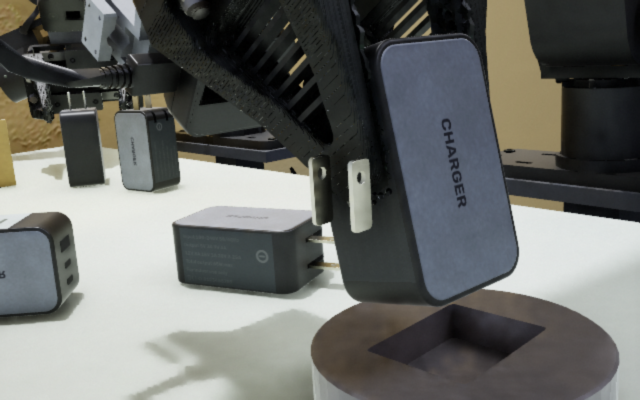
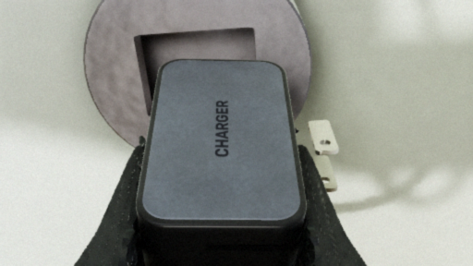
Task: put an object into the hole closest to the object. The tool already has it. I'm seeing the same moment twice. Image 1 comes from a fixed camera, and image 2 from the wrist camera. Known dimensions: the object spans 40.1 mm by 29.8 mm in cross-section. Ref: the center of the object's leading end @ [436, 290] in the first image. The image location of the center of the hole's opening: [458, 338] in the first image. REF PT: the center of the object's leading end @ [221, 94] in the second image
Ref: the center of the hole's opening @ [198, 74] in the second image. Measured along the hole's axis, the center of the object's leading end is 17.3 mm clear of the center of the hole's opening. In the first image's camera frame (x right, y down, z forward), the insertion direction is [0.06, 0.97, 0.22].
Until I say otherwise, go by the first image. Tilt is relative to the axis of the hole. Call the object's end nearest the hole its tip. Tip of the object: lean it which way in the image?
Left

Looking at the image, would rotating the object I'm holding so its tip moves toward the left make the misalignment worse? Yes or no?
No

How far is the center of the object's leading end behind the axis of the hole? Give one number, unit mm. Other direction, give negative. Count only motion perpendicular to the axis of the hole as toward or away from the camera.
-6.9

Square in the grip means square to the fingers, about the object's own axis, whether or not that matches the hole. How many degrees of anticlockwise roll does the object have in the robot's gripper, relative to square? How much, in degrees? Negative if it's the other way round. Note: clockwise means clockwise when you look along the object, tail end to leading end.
-1.1

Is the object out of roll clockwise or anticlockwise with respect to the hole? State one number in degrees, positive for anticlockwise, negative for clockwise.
-5.9

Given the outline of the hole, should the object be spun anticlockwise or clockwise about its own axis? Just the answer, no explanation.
anticlockwise

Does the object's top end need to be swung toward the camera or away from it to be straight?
The top end needs to be swung toward the camera.

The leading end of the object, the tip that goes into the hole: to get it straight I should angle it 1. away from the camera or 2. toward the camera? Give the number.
1

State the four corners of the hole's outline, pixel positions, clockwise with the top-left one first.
[365, 350], [452, 303], [547, 327], [465, 385]

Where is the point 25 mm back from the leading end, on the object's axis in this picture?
[418, 200]

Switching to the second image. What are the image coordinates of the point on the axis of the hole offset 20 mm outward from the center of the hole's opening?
[195, 97]

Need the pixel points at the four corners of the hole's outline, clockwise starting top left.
[133, 35], [254, 26], [258, 109], [147, 116]

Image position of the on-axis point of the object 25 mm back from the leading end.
[221, 145]

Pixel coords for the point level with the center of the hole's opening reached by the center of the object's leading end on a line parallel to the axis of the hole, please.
[222, 74]

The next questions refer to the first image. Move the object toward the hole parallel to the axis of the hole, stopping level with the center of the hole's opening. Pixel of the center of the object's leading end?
[438, 349]
